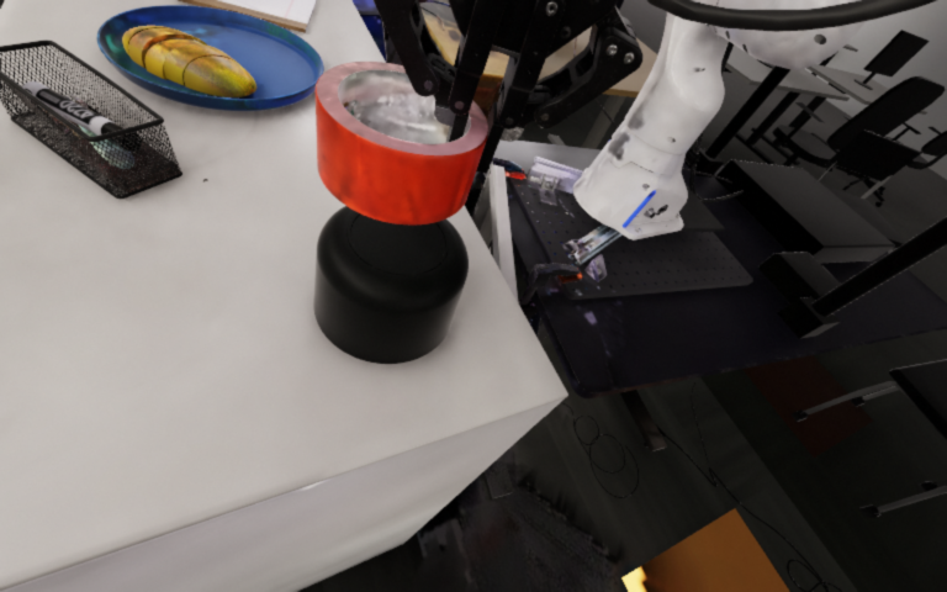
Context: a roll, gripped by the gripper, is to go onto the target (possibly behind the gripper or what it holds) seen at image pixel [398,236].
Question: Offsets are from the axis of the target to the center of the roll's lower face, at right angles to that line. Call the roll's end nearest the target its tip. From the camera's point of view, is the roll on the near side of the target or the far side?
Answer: The far side.
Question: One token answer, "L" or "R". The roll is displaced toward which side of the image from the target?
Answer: L
